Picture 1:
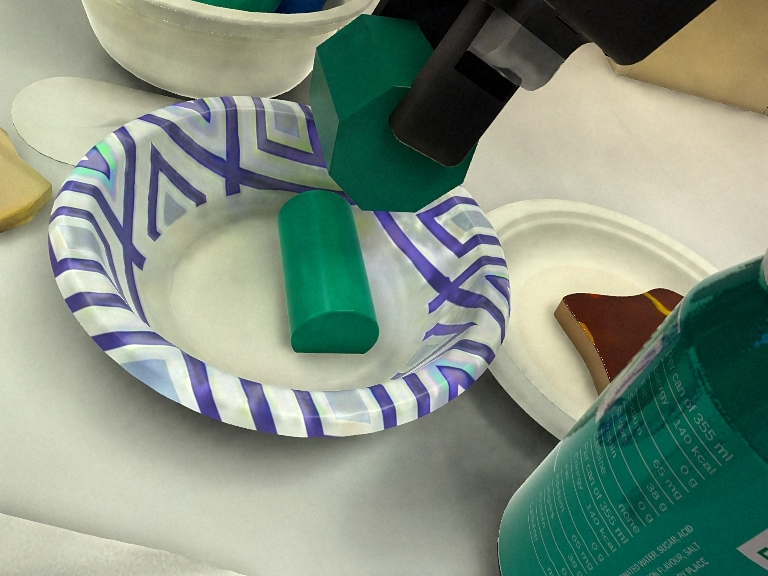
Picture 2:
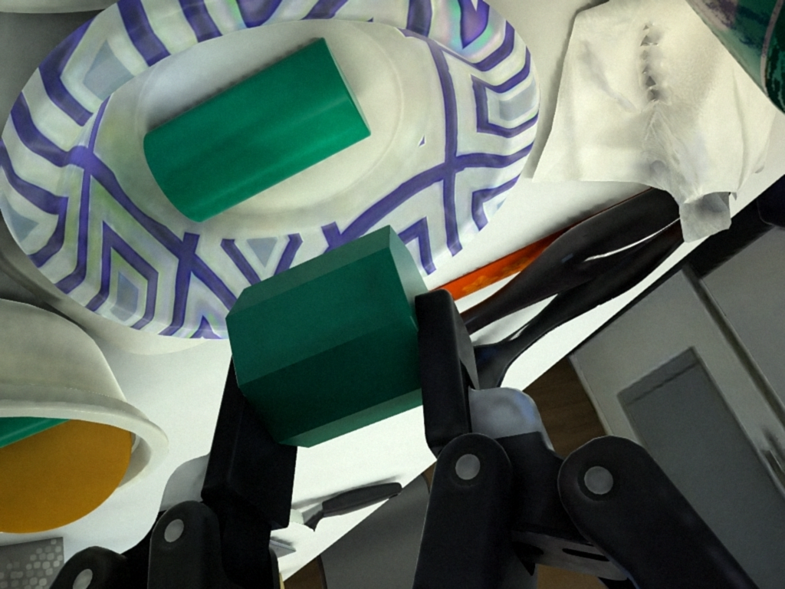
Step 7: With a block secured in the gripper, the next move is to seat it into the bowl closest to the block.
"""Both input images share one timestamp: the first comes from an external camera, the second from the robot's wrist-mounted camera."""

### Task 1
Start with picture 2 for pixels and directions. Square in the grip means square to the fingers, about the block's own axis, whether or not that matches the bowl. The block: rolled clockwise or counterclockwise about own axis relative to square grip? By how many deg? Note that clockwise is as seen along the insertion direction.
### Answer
2° clockwise
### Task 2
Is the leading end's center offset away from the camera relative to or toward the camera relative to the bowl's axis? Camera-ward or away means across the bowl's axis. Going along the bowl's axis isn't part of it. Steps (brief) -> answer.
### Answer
Picture 2: leading end at [328, 269], bowl at [306, 211]
Picture 1: leading end at [374, 170], bowl at [304, 229]
Let g be the gap along the axis, d the offset away from picture 2's camera, and s the offset to the right in picture 2
s ≈ 1.1 mm
In picture 2 it looks 15.2 mm out along the axis: 0.8 g + 0.6 d = 15.2
In picture 1 it looks 16.1 mm across the axis (right is positive): -1.0 d = 16.1
Solving: g = 31.1 mm, d = -16.1 mm
Answer: Toward
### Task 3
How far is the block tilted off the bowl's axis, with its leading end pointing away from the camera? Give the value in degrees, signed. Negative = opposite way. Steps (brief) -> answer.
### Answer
Leading end at [328, 269]
30 mm back along its center line: [359, 380]
If it were straight, that would be at [361, 377]
The difference has a component of 2.5 px away from the camera
At about 1.46 px/mm, that's 2.5 / 1.46 = 1.7 mm
Its tail end leans asin(1.7 / 30) = 3° that way, so its leading end points toward the camera
Answer: -3
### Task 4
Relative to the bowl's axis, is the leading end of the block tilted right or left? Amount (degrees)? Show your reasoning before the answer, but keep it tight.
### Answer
Leading end at [328, 269]
30 mm back along its center line: [359, 380]
If it were straight, that would be at [361, 377]
The difference has a component of 2.4 px left
At about 4.37 px/mm, that's 2.4 / 4.37 = 0.5 mm
Its tail end leans asin(0.5 / 30) = 1° that way, so its leading end points right
Answer: 1° right
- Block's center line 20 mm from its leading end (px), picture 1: [389, 112]
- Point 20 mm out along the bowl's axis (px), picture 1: [316, 182]
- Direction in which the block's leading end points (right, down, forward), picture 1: [-0.22, 0.70, 0.68]
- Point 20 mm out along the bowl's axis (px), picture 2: [322, 266]
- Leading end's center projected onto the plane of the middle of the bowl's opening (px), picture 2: [299, 176]
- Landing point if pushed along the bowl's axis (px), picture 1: [350, 243]
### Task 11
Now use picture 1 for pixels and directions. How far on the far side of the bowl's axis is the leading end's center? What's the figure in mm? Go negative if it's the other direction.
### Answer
-0.3
